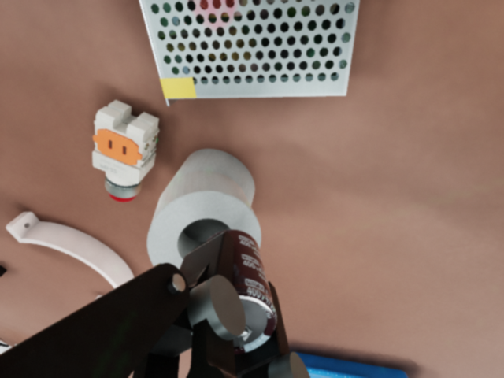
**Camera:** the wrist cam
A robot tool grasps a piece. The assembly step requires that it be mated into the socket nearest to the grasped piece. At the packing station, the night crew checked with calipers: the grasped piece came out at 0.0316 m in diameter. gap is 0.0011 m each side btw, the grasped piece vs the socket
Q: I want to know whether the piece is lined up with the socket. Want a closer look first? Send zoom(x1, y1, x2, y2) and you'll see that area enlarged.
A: zoom(140, 170, 320, 350)
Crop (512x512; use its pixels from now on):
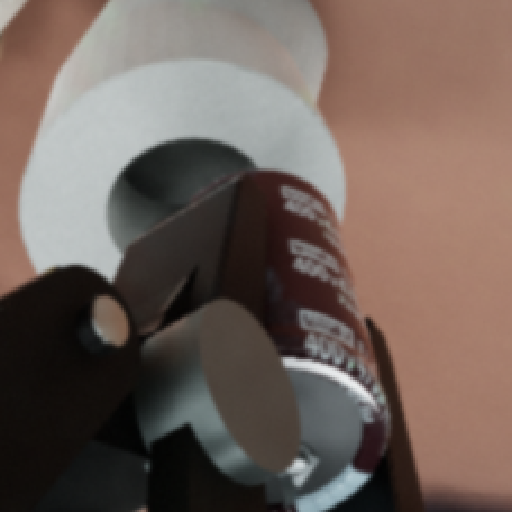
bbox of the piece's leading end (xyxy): [173, 166, 339, 307]
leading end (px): (257, 239)
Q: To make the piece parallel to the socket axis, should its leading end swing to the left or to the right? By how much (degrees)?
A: left, 5 degrees
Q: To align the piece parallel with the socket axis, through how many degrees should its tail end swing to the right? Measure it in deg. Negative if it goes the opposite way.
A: +5
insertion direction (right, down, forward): [-0.20, -0.34, 0.92]
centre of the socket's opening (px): (189, 211)
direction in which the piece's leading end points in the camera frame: [-0.12, -0.35, 0.93]
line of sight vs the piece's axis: 35 degrees
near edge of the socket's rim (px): (177, 139)
